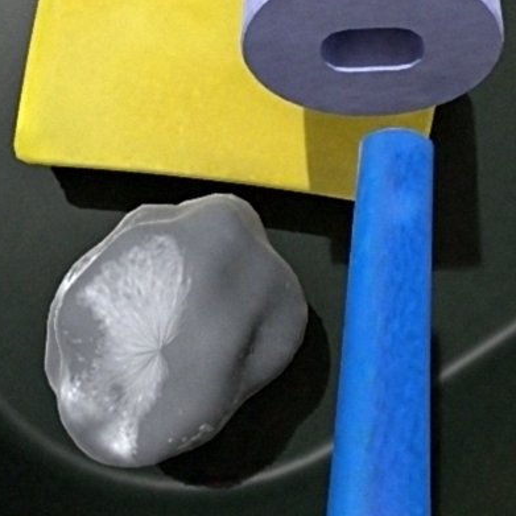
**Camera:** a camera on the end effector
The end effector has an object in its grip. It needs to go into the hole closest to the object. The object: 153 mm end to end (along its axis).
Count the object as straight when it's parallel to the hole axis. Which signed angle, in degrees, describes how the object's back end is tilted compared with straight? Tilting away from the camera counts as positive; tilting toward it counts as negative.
-4°
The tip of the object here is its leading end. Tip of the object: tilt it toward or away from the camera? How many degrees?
Toward, 4°
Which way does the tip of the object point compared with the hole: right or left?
Right
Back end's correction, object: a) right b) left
a
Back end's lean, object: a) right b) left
b
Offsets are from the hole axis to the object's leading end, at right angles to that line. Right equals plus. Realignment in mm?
-2.8 mm
